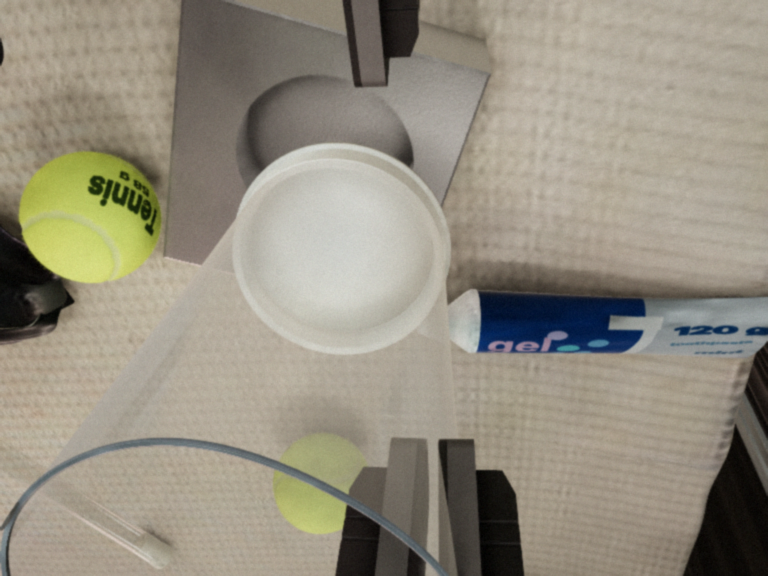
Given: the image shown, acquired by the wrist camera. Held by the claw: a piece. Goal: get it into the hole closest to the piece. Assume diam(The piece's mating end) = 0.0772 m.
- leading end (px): (342, 248)
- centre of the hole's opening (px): (324, 162)
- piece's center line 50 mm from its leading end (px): (319, 314)
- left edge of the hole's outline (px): (236, 139)
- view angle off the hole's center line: 29 degrees
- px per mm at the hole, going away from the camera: 2.0
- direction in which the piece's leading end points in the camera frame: [0.08, -0.44, 0.89]
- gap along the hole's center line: 72 mm
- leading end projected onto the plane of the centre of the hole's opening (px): (361, 154)
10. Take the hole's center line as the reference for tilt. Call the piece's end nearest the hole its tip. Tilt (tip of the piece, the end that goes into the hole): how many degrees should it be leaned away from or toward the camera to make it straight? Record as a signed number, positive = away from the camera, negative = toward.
-11°
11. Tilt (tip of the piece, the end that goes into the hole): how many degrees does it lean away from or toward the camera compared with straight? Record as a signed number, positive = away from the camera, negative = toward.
11°
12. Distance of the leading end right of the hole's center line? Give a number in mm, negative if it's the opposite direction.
15
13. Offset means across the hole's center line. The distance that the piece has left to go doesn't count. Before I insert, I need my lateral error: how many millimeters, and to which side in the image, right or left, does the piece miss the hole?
15 mm, right
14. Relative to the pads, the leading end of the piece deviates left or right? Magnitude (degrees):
left, 1 degree
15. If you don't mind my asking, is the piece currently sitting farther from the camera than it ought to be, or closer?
closer
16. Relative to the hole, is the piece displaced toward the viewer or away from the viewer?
Toward the viewer
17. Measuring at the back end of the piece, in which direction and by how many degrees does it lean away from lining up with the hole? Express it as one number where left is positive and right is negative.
+4°
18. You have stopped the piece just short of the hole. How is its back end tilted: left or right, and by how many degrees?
Left, 4°
